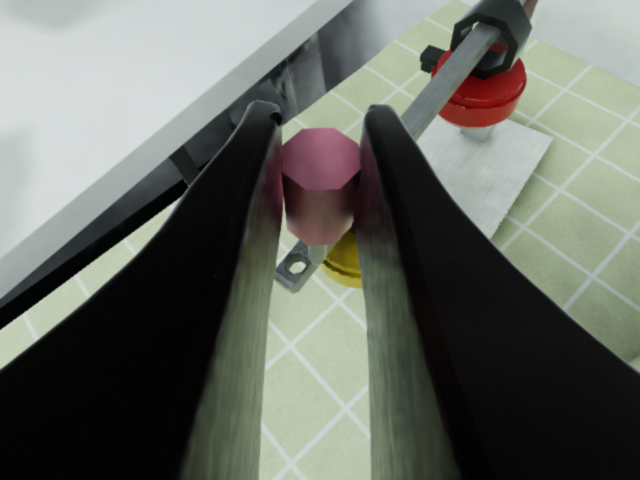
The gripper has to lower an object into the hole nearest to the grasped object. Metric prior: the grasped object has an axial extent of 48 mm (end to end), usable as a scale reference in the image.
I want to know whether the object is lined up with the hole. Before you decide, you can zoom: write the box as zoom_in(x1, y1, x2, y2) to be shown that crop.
zoom_in(280, 170, 420, 310)
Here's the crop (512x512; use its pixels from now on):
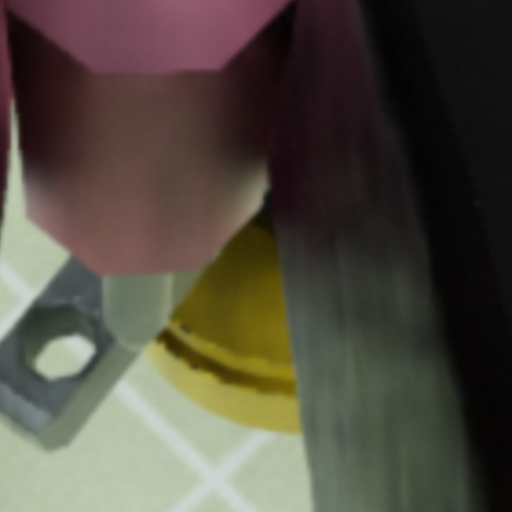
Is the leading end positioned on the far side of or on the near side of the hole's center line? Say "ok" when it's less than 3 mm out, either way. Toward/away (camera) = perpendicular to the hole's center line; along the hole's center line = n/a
near side
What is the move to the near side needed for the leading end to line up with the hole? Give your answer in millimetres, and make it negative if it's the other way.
-7.3
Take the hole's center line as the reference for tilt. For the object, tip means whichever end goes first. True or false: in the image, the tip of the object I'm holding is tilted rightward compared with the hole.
False
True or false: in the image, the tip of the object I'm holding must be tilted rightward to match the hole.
True
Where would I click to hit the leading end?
(134, 339)
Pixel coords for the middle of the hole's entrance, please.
(57, 341)
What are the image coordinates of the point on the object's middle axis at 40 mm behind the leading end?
(145, 44)
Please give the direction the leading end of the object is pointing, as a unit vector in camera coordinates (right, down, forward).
[-0.02, 0.47, 0.88]
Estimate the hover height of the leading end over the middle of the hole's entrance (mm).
10.5 mm
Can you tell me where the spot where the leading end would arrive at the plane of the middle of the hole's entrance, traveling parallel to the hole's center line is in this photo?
(149, 387)
